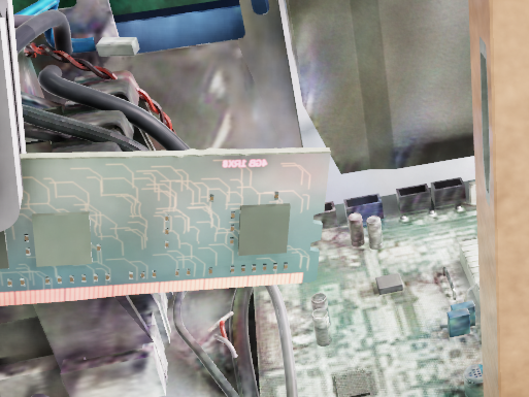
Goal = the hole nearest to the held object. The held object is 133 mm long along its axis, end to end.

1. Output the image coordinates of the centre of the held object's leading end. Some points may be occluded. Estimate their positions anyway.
(322, 217)

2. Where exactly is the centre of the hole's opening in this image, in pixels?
(485, 127)

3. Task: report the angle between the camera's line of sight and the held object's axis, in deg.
77 degrees

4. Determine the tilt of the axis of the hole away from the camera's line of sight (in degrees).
77 degrees

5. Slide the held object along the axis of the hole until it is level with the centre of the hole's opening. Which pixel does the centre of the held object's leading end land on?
(498, 186)

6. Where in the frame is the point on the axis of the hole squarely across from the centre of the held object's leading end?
(311, 156)

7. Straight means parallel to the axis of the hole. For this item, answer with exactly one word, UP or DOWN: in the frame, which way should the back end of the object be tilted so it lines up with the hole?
DOWN

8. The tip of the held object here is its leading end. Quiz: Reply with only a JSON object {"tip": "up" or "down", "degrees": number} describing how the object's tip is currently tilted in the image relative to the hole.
{"tip": "down", "degrees": 8}

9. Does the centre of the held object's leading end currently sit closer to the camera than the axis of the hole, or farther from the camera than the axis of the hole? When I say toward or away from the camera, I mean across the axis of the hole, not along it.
closer

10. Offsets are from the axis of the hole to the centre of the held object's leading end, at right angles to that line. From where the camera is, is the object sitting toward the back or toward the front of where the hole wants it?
front

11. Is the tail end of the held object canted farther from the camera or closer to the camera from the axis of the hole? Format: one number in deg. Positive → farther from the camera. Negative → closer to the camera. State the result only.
-12

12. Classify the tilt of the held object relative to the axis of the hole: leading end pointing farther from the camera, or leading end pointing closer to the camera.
farther
